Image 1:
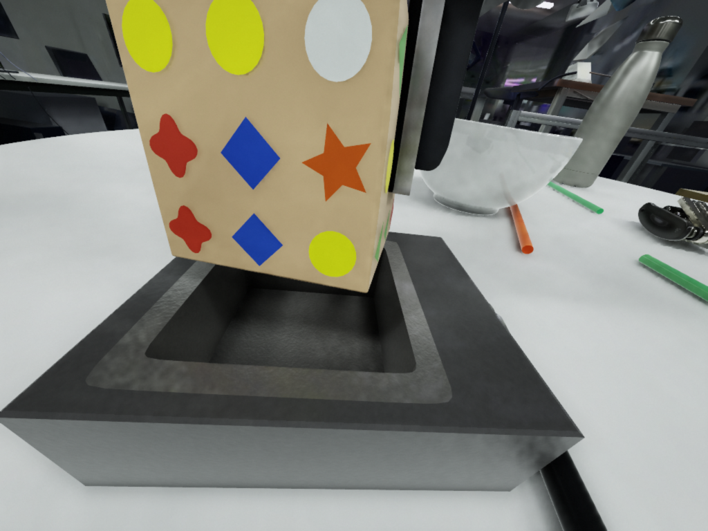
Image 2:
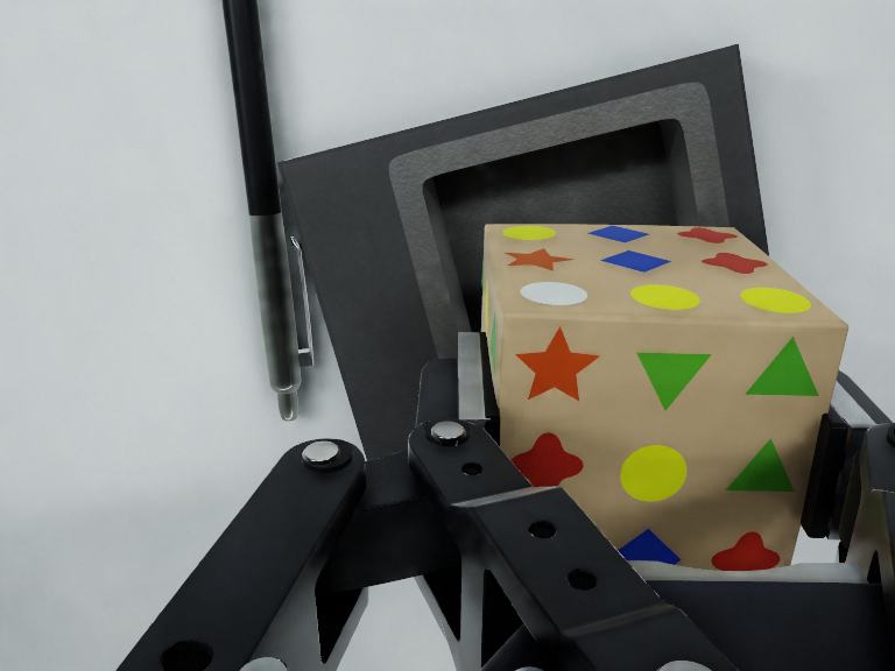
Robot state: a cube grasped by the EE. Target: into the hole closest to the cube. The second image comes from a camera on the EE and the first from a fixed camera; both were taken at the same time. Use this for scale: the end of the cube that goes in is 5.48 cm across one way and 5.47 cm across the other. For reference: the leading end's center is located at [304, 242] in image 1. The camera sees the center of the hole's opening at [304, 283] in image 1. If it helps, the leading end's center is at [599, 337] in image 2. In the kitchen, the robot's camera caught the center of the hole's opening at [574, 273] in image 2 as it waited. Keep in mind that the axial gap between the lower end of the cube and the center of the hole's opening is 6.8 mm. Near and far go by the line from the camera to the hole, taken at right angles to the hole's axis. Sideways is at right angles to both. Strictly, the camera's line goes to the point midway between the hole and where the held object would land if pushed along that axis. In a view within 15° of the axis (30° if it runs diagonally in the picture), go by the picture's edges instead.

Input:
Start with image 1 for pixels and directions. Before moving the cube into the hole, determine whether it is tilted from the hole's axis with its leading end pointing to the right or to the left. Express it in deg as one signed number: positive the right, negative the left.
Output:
1
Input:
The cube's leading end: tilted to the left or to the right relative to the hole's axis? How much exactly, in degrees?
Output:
right, 1°
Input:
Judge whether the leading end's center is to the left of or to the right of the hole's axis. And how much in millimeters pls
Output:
left, 0.4 mm
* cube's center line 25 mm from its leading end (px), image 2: [619, 388]
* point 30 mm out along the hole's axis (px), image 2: [586, 306]
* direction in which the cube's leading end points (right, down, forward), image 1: [-0.09, 0.90, 0.43]
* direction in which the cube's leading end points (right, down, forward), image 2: [0.01, -0.40, 0.92]
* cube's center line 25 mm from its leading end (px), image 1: [304, 164]
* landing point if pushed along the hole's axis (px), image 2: [596, 329]
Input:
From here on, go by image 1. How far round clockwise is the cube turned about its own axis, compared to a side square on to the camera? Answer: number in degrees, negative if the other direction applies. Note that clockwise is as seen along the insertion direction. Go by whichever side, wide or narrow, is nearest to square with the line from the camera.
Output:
23
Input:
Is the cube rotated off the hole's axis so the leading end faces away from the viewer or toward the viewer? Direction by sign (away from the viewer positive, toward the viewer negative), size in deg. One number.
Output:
-8
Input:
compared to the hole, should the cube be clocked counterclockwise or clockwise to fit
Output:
counterclockwise
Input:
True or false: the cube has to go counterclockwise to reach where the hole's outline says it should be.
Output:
True.
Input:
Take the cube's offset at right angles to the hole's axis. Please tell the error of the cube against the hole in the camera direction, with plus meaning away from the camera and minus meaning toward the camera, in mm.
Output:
+14.4 mm
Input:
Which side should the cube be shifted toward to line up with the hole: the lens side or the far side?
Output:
the lens side
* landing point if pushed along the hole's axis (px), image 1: [304, 258]
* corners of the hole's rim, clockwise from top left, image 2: [419, 179], [681, 113], [723, 364], [479, 415]
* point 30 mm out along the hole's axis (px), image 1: [306, 186]
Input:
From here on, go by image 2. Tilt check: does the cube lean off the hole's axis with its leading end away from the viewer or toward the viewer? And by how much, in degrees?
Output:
toward, 8°
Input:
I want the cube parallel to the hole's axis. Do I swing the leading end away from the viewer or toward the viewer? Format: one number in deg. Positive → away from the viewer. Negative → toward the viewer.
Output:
8
